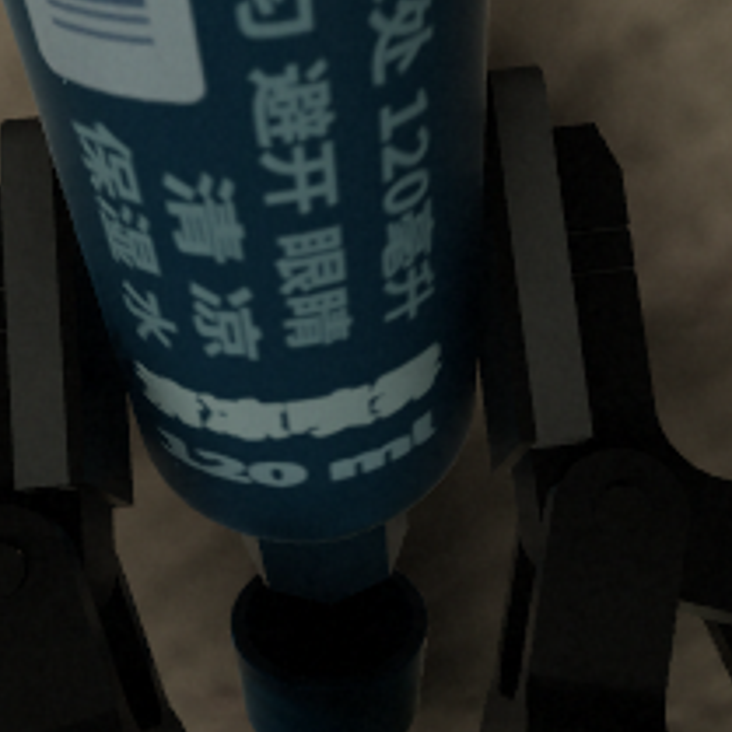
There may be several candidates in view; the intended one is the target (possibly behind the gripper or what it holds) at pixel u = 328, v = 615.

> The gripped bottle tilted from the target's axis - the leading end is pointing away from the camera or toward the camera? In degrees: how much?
Away, 14 degrees
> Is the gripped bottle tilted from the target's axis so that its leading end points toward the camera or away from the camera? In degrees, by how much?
Away, 14 degrees
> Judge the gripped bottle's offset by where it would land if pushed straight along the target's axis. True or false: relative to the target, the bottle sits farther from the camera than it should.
True
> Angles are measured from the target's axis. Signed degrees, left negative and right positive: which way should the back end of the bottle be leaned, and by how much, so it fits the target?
+3°
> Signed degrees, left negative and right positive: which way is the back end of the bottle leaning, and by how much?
-3°
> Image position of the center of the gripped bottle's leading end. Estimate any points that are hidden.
[325, 535]
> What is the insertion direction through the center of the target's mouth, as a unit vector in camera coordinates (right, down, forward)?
[0.03, 0.79, 0.61]
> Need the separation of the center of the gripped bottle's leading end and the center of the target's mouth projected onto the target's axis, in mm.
13 mm
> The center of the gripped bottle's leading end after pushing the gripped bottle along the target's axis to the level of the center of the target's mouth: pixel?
[327, 603]
